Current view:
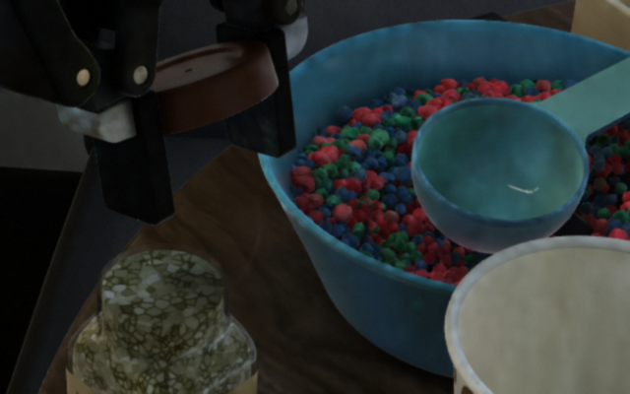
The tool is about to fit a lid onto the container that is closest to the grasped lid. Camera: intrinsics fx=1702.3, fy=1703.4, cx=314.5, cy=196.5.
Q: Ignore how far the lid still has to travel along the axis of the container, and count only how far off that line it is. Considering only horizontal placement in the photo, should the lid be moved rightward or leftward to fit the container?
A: It should be moved leftward.

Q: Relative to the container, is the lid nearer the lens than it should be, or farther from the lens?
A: Farther

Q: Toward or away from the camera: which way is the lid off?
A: Away from the camera

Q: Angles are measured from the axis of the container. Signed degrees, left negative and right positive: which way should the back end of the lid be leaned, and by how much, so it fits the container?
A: +18°

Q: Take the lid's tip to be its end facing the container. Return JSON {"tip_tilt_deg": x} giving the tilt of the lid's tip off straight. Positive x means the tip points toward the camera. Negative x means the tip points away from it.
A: {"tip_tilt_deg": 20}

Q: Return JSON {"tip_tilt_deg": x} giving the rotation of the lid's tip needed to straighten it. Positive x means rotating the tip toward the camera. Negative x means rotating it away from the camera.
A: {"tip_tilt_deg": -20}
